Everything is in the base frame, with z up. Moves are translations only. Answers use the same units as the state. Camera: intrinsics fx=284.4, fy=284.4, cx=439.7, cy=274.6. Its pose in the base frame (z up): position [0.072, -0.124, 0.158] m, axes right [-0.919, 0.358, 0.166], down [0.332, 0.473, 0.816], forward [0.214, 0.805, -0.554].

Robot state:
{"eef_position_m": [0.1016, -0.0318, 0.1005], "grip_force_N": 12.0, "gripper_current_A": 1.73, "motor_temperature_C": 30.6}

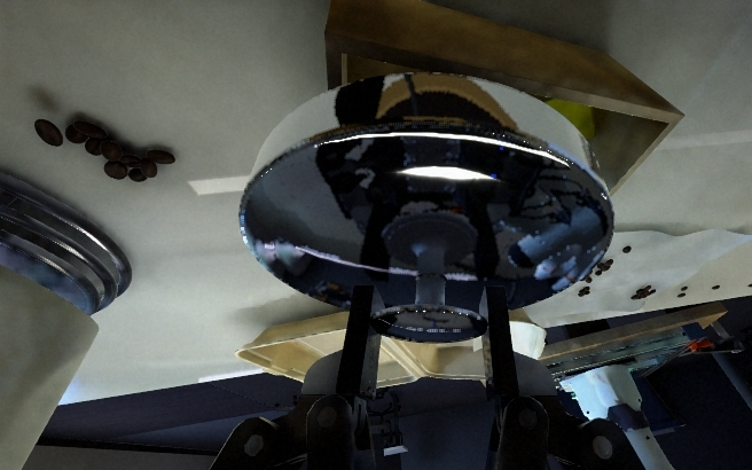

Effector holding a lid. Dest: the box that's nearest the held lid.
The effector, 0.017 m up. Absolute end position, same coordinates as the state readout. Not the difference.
[0.1016, -0.0318, 0.1175]
